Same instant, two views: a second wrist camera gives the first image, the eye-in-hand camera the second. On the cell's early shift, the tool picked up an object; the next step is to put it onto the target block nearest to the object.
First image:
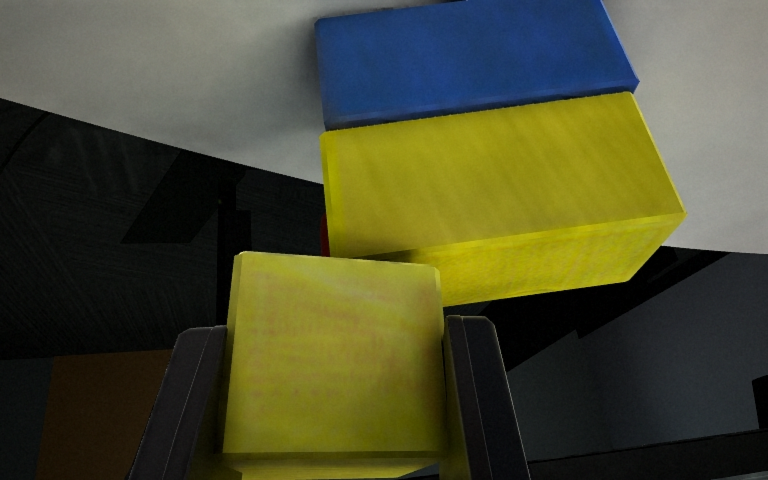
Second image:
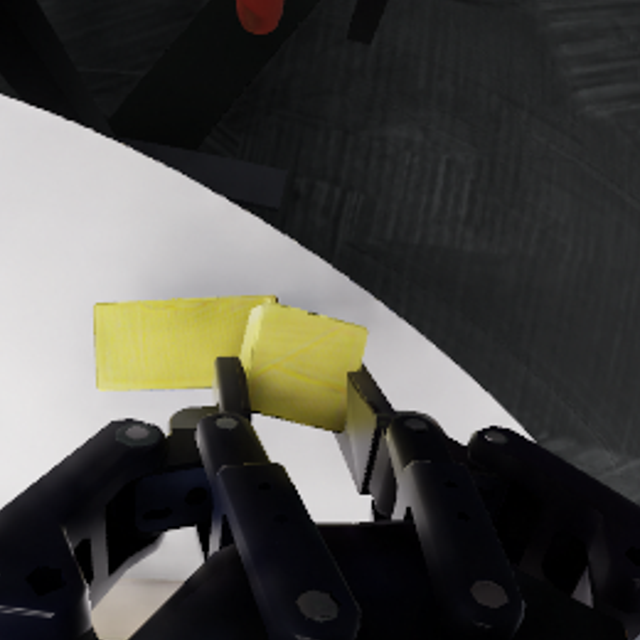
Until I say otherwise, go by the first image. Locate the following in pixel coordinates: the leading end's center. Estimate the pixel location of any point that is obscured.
(328, 294)
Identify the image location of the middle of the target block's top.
(500, 274)
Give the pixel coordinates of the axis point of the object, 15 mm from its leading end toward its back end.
(327, 384)
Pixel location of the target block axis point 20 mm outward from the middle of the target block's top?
(527, 382)
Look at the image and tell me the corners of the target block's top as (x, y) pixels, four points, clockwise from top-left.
(330, 264), (694, 214), (630, 282), (348, 321)
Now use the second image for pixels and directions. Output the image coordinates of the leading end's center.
(287, 365)
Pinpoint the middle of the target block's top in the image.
(185, 343)
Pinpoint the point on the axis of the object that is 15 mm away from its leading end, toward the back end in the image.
(296, 367)
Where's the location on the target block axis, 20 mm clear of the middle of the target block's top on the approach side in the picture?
(180, 341)
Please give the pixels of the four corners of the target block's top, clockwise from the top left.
(91, 302), (278, 293), (282, 385), (94, 392)
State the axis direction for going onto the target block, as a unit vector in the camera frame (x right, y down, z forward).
[0.10, 0.03, 0.99]
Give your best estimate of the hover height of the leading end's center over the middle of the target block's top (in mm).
3
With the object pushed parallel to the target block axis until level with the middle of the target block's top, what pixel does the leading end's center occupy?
(286, 365)
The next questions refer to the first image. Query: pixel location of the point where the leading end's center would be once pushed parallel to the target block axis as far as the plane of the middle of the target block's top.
(326, 280)
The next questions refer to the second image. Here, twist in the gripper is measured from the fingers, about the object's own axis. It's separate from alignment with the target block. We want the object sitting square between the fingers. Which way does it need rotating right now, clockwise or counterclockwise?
It needs rotating counterclockwise, by 12°.
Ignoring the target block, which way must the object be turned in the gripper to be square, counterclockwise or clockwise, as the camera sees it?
It must be turned counterclockwise in the gripper.
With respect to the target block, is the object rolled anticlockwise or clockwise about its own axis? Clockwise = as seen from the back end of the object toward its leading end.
Clockwise
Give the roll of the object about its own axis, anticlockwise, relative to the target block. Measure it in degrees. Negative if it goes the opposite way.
-16
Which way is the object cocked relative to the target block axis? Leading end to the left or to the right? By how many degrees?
5° left
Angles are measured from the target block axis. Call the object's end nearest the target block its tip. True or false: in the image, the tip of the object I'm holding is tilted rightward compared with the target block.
False
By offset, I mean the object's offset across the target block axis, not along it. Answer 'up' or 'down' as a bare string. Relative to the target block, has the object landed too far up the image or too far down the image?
down
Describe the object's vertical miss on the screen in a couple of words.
Too far down
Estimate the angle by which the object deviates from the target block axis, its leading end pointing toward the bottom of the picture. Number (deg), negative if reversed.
-1
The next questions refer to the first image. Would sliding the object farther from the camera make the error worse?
No
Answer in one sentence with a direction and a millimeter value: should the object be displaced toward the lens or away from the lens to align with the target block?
It should be displaced 11 mm away from the lens.
